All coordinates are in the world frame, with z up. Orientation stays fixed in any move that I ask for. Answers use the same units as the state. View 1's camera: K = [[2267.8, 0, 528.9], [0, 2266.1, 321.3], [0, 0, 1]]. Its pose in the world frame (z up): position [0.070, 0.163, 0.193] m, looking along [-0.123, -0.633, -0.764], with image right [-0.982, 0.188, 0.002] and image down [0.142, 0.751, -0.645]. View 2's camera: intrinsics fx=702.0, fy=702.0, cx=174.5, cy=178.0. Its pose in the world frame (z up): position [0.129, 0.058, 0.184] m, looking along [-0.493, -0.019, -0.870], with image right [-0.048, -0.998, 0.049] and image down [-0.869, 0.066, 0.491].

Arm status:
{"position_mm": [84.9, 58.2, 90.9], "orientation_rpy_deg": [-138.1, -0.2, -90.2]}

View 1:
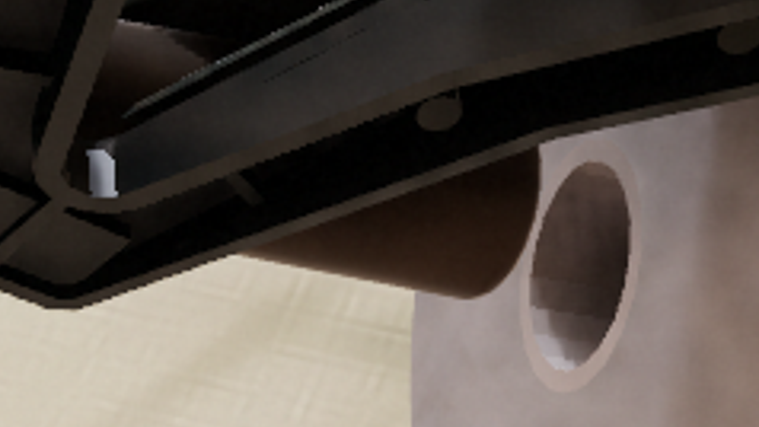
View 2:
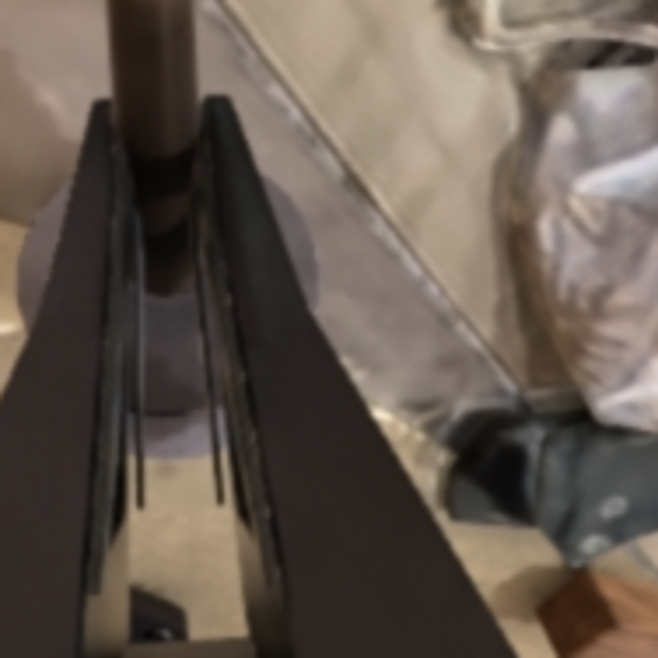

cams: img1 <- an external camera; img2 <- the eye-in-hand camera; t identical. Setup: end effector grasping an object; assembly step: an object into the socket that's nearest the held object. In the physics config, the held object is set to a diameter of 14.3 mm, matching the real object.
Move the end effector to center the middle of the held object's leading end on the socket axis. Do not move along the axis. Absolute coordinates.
[87.1, 57.6, 86.0]
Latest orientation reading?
[-138.1, -0.2, -90.2]
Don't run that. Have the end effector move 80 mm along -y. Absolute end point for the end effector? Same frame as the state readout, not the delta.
[84.9, -21.8, 90.9]
